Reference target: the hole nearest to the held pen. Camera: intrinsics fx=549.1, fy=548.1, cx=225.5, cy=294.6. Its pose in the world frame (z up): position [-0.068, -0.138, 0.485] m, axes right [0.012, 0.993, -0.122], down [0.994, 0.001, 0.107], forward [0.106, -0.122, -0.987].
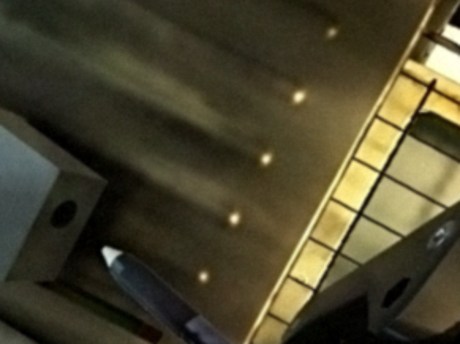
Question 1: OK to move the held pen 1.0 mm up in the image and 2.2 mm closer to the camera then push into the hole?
No. Swing the held pen's back end 4° up in the image and 2° farther from the camera, pivoting on its leading end. Then make that move, and slide it straight in.
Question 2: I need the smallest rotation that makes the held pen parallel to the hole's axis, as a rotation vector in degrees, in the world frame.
[-3, 1, 3]
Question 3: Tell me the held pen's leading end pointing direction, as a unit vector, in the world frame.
[-0.58, -0.75, -0.30]
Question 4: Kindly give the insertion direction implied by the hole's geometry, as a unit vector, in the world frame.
[-0.55, -0.80, -0.25]
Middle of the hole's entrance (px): (64, 214)
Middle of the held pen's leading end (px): (104, 249)
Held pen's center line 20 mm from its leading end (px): (142, 283)
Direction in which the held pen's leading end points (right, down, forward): [-0.72, -0.61, 0.33]
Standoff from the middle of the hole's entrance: 20.1 mm
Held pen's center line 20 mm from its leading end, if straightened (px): (145, 280)
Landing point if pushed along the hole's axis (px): (65, 218)
